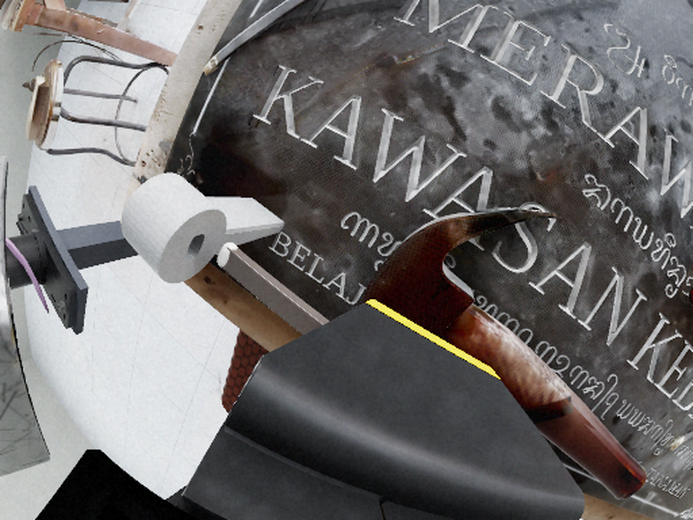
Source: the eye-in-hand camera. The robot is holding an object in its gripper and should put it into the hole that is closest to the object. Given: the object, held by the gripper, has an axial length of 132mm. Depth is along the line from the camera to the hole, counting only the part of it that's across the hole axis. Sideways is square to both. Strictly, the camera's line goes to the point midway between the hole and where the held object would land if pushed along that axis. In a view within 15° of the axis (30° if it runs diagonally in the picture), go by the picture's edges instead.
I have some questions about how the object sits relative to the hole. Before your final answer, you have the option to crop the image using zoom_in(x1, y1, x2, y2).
zoom_in(170, 210, 310, 350)
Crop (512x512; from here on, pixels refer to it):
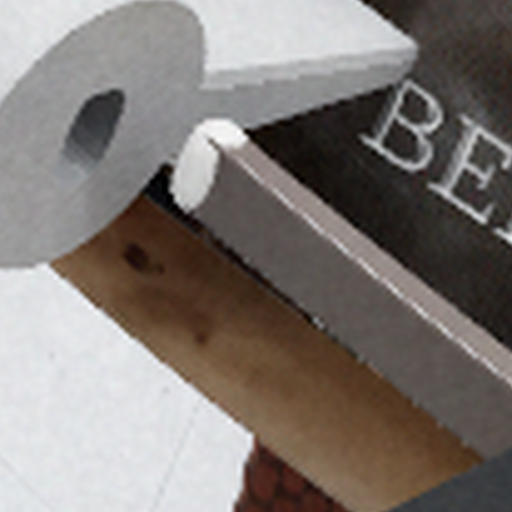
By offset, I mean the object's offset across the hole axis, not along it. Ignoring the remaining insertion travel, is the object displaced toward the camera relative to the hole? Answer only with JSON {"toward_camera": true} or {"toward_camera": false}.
{"toward_camera": false}
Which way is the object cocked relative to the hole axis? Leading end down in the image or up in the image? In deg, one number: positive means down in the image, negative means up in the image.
+0.2
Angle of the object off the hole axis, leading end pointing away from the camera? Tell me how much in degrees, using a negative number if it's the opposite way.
+2.0
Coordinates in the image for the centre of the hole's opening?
(89,139)
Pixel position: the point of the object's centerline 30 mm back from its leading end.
(429,350)
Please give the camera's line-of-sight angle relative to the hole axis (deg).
59.9°
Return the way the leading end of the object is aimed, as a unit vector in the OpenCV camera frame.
[-0.80, -0.58, 0.16]
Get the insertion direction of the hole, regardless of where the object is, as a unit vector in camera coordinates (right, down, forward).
[-0.80, -0.59, 0.13]
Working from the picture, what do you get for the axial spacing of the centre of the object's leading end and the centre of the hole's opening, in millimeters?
8.5 mm
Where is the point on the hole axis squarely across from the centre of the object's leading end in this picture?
(146,192)
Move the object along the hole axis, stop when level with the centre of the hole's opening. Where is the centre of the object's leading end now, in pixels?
(135,102)
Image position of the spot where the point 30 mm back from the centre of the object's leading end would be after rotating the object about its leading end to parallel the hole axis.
(430,353)
